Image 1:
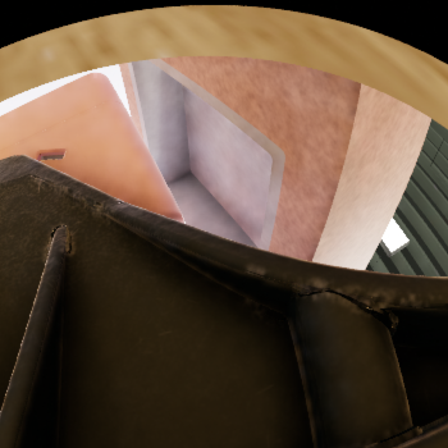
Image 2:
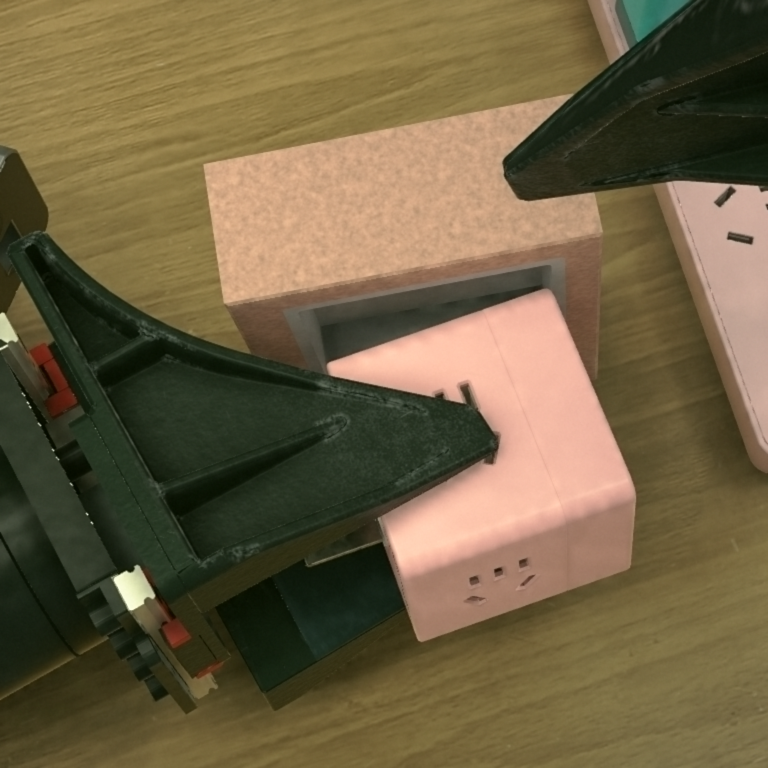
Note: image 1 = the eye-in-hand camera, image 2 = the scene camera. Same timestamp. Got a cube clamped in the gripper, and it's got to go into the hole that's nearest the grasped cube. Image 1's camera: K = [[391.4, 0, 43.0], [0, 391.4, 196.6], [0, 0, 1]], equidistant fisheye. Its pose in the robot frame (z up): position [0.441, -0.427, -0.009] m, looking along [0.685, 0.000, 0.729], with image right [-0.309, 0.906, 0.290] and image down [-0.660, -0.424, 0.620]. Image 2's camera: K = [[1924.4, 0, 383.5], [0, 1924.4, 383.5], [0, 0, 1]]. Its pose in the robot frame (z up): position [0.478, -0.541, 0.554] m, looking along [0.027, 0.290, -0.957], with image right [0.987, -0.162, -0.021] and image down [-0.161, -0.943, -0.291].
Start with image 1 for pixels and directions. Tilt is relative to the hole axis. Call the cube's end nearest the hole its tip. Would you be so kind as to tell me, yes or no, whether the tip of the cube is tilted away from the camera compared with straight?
No
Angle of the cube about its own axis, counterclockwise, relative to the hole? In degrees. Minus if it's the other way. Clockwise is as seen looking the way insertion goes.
-2
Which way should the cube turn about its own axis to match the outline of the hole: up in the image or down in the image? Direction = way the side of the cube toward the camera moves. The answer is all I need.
up
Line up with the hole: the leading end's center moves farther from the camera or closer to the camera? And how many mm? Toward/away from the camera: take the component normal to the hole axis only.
closer, 0.5 mm
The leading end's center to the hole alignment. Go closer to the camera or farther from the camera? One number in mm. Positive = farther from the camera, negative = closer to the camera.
-0.5
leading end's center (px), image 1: [161, 192]
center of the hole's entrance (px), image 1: [194, 178]
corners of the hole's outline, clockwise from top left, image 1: [127, 46], [272, 156], [245, 308], [155, 188]
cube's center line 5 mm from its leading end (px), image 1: [145, 199]
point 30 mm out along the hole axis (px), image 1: [105, 222]
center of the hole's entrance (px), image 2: [433, 328]
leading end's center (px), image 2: [443, 368]
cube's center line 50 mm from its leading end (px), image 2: [510, 540]
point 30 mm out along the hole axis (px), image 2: [453, 438]
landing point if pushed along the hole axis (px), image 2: [436, 327]
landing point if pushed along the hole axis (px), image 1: [192, 177]
